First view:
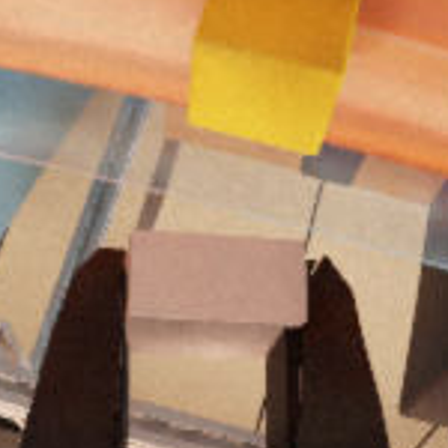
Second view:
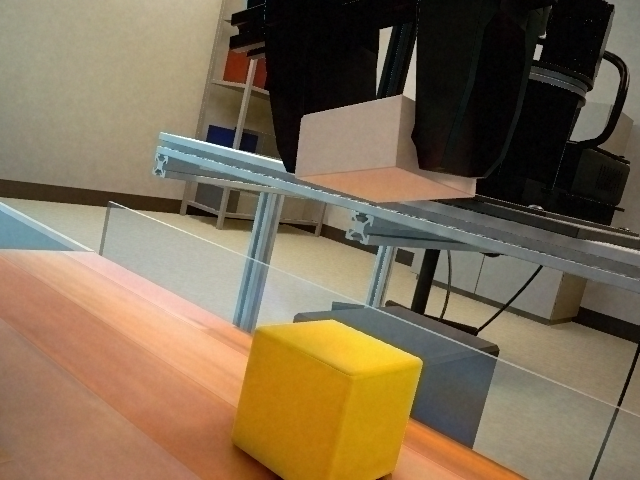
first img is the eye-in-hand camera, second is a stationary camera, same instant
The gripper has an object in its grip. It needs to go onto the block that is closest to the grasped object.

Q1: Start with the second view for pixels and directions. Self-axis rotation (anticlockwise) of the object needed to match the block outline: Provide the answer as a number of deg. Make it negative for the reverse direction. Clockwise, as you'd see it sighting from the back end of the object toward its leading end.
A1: +6

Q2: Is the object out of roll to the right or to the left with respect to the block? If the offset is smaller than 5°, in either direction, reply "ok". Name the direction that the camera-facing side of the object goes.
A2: left

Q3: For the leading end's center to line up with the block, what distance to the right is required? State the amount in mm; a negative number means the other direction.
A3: -1

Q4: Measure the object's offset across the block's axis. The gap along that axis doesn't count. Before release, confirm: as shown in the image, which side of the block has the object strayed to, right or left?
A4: Right

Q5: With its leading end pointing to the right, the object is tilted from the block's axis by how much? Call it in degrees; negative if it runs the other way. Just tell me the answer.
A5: +8

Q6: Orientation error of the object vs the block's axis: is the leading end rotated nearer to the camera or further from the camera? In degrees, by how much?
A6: nearer, 13°

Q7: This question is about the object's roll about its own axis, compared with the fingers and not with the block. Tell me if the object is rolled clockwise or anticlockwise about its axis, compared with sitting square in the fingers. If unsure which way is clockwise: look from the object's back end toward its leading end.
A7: clockwise
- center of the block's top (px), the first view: [259, 102]
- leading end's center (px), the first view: [205, 261]
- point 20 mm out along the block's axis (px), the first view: [237, 184]
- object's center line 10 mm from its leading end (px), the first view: [204, 315]
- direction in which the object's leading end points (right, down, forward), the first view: [0.02, -0.96, 0.27]
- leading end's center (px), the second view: [384, 187]
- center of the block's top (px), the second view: [340, 342]
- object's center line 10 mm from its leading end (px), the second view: [388, 144]
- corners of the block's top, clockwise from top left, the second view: [252, 324], [332, 317], [426, 359], [352, 375]
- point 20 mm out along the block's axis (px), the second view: [360, 260]
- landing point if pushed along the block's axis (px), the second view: [346, 345]
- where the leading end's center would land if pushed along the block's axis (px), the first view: [250, 100]
